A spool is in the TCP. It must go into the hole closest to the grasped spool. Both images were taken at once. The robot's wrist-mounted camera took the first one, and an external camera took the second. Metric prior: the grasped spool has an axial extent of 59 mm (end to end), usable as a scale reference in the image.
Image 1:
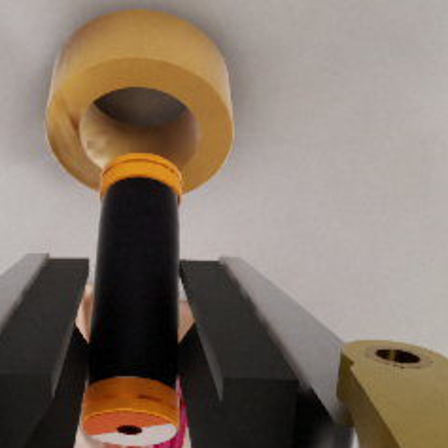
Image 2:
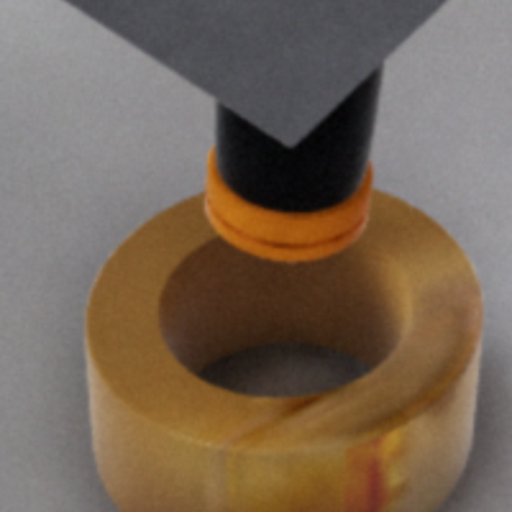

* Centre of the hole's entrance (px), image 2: [284, 306]
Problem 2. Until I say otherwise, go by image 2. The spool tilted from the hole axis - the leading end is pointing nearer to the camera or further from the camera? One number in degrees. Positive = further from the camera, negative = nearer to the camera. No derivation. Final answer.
-1
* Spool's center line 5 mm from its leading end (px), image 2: [289, 173]
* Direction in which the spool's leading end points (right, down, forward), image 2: [-0.10, 0.71, 0.70]
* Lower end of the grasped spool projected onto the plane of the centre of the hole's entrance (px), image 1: [142, 137]
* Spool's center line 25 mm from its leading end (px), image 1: [137, 272]
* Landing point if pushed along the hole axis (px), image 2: [286, 301]
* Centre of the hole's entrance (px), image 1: [139, 135]
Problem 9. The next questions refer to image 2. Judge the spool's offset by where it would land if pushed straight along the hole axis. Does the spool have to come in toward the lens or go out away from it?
in
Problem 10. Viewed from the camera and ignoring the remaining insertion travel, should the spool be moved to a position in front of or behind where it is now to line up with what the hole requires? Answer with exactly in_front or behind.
in_front
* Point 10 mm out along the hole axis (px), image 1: [138, 164]
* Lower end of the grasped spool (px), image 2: [286, 208]
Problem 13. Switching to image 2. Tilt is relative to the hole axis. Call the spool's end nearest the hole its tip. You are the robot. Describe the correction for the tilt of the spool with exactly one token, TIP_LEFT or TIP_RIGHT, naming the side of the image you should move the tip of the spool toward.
TIP_RIGHT
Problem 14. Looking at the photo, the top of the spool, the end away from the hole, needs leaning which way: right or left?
left
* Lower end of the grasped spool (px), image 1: [141, 178]
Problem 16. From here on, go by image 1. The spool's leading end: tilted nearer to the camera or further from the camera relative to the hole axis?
Nearer
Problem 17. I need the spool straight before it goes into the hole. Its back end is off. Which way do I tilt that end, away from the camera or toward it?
Toward the camera.
